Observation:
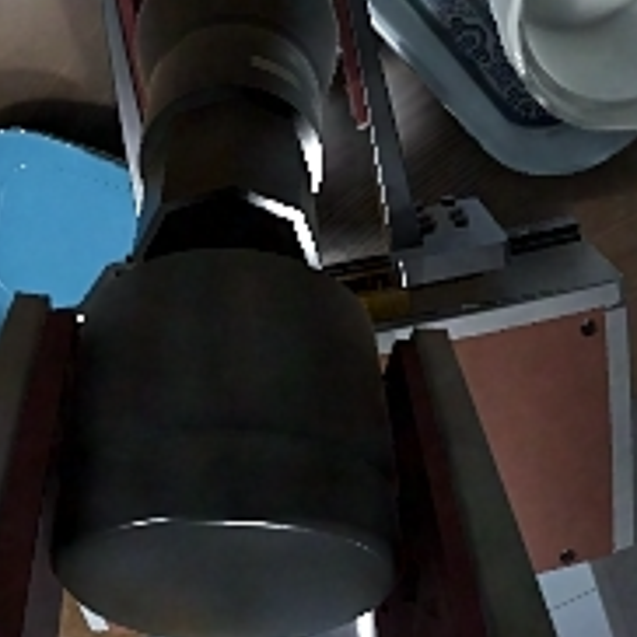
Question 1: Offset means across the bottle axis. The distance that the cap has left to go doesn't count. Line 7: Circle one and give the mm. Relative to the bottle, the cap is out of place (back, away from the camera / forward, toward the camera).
Forward, toward the camera, 8 mm

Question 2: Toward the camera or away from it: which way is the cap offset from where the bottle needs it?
Toward

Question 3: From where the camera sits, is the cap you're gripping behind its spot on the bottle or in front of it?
In front

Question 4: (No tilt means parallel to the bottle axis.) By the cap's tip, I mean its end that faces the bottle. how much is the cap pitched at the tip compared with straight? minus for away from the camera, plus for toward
+5°

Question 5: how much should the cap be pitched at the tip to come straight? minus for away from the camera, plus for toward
-5°

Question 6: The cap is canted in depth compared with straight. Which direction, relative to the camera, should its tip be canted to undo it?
Away from the camera
